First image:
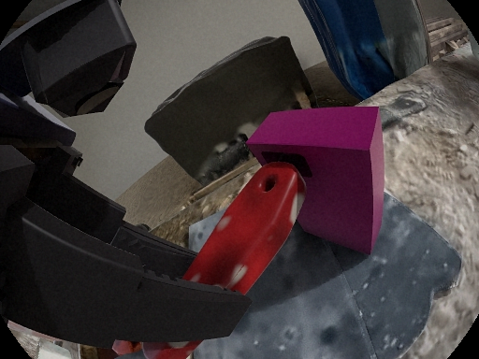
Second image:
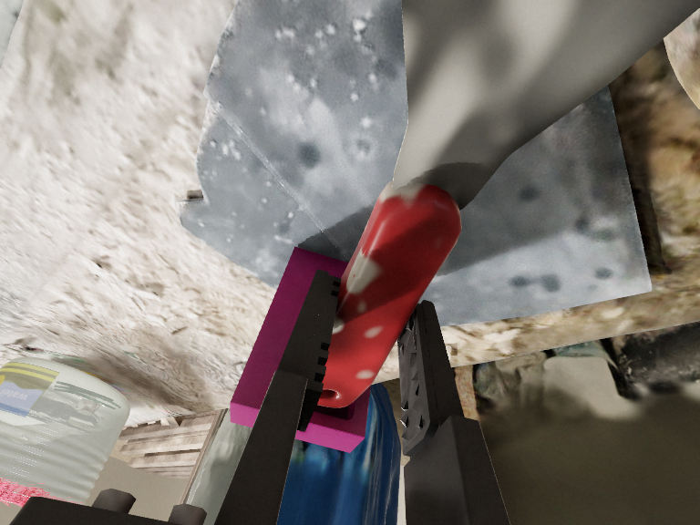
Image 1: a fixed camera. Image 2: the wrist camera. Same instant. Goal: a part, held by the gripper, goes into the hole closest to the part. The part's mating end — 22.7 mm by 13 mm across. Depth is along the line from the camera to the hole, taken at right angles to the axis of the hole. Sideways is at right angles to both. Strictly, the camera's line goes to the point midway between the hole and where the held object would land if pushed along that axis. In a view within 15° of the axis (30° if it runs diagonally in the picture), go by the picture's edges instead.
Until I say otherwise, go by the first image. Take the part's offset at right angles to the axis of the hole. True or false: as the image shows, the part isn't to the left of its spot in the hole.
True
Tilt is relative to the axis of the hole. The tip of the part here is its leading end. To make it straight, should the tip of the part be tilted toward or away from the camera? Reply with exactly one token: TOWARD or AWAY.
AWAY
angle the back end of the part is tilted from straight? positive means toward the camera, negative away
-3°
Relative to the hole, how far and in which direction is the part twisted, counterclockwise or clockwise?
It's twisted 3° counterclockwise.
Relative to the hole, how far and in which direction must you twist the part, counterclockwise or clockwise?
Twist it 3° clockwise.
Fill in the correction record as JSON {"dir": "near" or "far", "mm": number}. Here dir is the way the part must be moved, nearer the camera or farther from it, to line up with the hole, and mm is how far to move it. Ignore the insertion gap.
{"dir": "far", "mm": 1.3}
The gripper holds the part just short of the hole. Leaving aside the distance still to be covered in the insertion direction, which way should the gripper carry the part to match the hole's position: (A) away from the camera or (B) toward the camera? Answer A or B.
A
